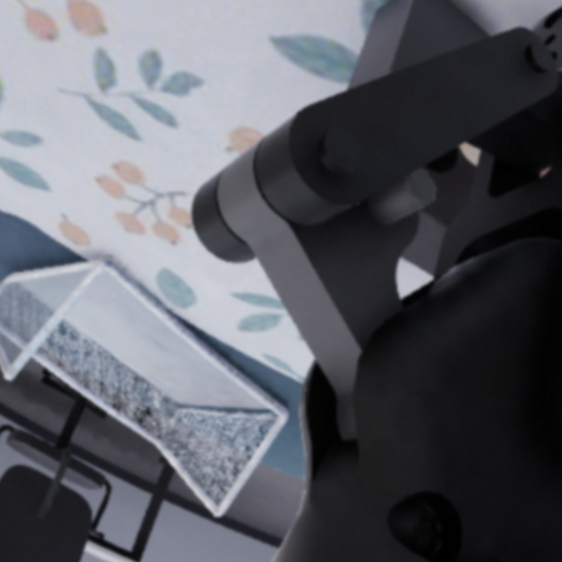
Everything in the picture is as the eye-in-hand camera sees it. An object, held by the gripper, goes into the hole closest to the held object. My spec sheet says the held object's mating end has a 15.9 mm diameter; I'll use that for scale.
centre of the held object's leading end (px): (469, 147)
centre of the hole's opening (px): (434, 142)
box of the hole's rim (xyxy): [409, 112, 457, 173]
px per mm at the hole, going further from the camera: 2.4
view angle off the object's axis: 59 degrees
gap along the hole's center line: 6 mm
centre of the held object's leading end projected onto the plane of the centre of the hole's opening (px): (453, 156)
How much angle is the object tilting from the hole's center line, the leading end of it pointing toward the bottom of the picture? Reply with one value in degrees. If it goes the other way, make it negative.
4
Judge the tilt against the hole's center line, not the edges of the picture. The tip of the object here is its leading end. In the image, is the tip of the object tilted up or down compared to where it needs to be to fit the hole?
down
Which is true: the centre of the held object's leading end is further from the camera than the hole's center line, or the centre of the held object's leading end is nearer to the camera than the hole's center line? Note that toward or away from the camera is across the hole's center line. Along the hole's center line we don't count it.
further
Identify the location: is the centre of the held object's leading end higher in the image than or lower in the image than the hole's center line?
lower
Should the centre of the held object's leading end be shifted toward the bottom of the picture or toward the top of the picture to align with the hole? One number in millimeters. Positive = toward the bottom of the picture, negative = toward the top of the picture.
-6
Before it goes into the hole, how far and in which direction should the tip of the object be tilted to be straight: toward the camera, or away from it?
6° away from the camera
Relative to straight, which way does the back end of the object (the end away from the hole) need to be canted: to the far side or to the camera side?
Camera side
